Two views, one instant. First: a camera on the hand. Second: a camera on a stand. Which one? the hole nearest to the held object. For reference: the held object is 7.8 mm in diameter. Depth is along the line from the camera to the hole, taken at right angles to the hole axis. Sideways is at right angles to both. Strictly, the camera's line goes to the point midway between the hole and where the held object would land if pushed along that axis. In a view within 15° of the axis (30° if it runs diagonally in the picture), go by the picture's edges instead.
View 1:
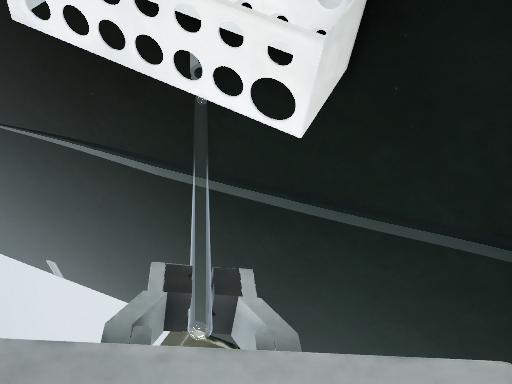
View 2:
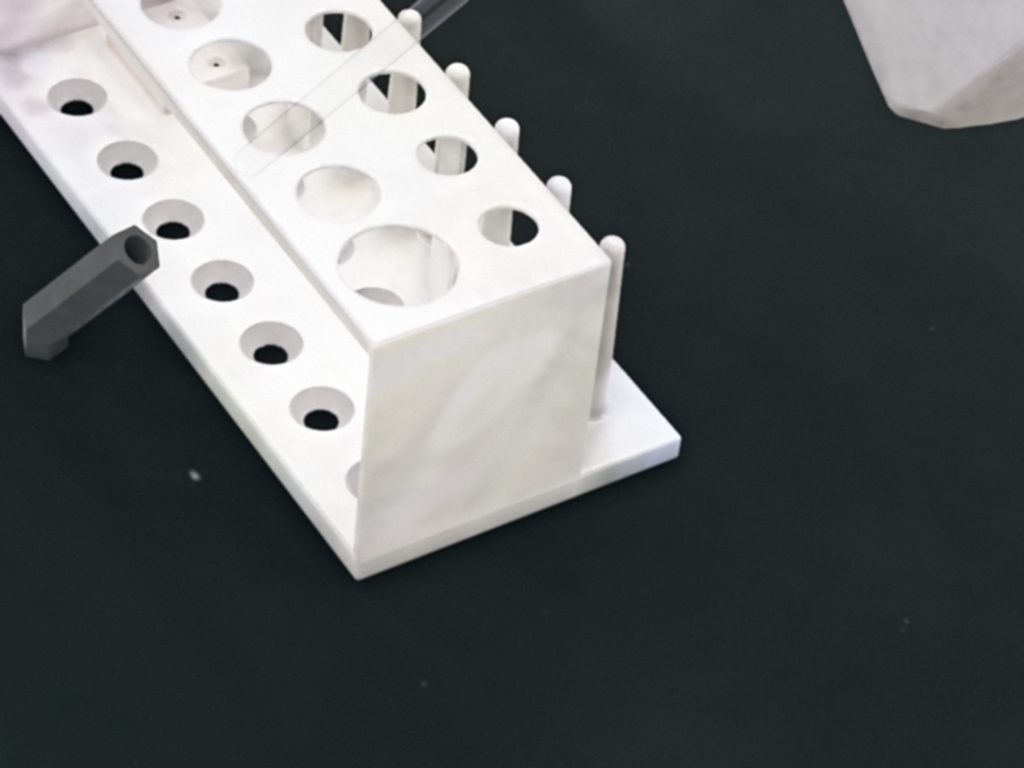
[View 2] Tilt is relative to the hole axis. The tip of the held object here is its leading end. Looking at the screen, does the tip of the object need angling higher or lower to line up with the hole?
Higher
